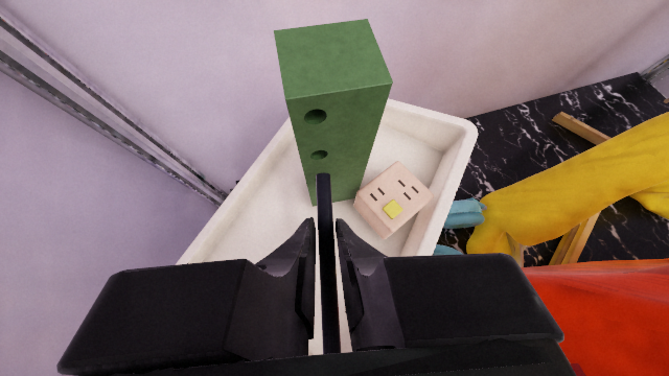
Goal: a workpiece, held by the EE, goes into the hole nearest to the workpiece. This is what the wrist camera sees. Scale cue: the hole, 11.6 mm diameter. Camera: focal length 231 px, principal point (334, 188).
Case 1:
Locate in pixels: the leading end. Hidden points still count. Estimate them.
(323, 175)
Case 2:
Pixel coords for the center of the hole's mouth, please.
(319, 155)
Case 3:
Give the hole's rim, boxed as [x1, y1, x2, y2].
[310, 150, 327, 159]
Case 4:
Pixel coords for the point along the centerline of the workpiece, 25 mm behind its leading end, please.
(324, 211)
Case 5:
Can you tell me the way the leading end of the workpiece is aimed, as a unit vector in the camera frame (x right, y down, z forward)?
[-0.06, -0.96, 0.29]
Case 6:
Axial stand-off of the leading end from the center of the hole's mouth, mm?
9 mm
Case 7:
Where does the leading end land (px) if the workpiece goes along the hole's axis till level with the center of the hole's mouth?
(320, 163)
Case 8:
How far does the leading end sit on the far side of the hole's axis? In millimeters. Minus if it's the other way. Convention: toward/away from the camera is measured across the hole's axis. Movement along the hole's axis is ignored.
11
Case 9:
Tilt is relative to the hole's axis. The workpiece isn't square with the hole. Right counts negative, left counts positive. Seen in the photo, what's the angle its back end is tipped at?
9°
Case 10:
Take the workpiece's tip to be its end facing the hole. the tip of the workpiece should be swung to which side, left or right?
left
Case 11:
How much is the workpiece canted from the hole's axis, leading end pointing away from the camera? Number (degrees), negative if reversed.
-5
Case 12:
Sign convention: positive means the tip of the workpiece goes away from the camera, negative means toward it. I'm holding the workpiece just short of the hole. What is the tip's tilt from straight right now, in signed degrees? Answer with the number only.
-5
